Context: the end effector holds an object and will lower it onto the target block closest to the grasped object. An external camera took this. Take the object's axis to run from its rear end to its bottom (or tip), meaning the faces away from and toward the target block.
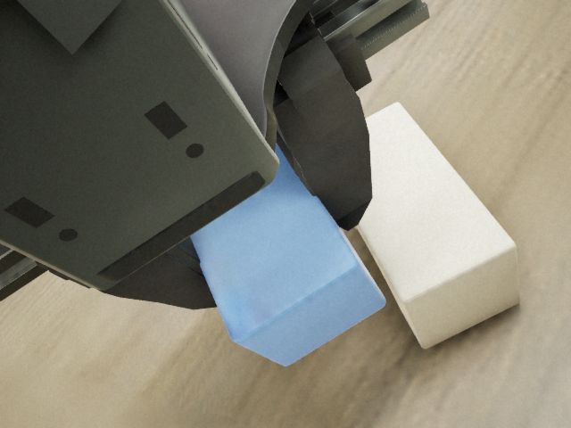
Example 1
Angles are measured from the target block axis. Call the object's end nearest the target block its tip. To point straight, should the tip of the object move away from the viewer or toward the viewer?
toward
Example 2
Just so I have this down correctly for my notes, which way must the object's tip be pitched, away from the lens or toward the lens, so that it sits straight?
Toward
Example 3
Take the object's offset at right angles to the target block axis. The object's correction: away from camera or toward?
Away from the camera.
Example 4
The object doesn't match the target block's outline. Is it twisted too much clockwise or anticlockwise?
anticlockwise
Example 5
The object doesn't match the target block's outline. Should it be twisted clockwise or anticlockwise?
clockwise
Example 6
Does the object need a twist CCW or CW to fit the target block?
It needs a 4° twist CW.
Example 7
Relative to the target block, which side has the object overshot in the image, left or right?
Left
